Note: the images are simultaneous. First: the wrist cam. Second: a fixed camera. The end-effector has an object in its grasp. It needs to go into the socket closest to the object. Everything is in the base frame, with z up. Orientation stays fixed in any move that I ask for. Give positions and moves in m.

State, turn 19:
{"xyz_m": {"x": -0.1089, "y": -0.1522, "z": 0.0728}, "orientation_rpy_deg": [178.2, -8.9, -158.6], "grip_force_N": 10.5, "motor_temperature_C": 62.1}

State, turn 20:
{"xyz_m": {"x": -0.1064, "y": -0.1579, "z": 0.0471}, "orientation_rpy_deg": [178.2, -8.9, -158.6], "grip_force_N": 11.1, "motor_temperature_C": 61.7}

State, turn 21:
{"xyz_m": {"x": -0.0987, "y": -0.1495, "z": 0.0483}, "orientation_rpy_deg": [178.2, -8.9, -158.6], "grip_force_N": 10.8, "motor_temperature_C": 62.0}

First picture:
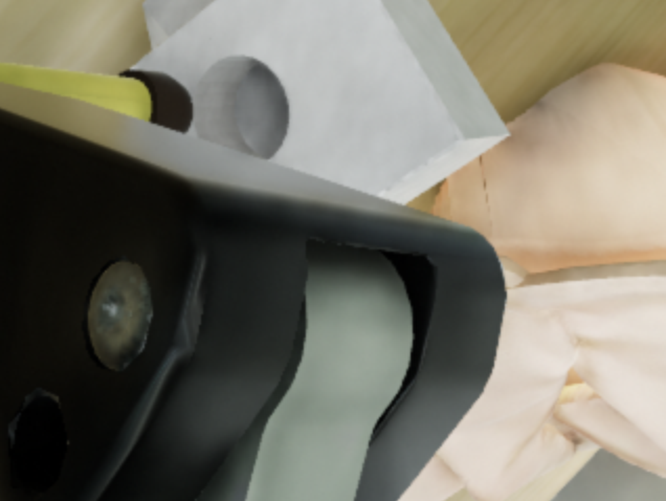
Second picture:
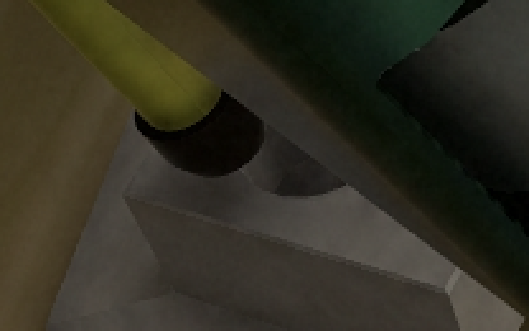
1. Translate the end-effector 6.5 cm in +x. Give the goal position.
{"x": -0.0337, "y": -0.1495, "z": 0.0483}
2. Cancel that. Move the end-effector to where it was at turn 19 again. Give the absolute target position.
{"x": -0.1089, "y": -0.1522, "z": 0.0728}
